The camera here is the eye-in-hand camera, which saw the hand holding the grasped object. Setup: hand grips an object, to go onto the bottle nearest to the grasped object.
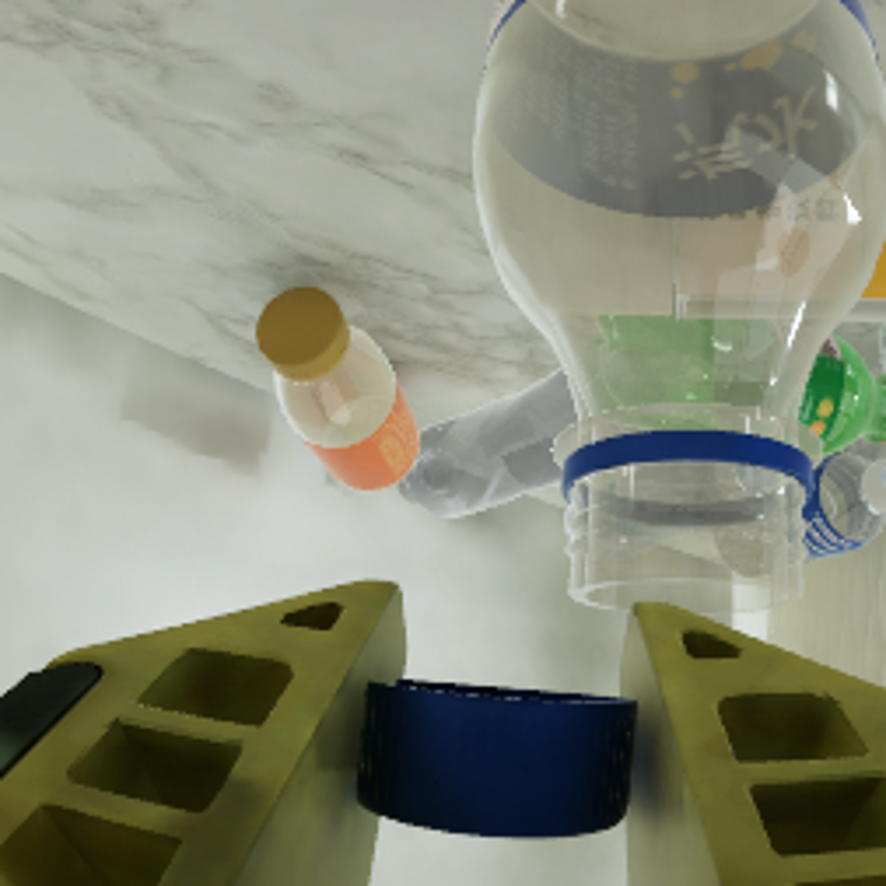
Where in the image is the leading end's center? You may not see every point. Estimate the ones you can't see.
(496, 691)
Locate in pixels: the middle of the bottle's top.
(686, 600)
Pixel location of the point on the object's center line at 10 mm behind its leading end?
(489, 787)
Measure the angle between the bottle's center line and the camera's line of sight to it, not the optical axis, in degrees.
81
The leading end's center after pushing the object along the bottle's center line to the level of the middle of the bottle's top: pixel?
(506, 584)
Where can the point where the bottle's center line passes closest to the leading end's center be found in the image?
(681, 703)
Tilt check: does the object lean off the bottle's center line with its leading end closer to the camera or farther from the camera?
Closer
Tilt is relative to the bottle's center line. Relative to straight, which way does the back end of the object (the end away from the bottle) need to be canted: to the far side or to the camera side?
Camera side
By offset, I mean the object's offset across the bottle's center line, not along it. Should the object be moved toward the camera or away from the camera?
away from the camera
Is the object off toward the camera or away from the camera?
toward the camera
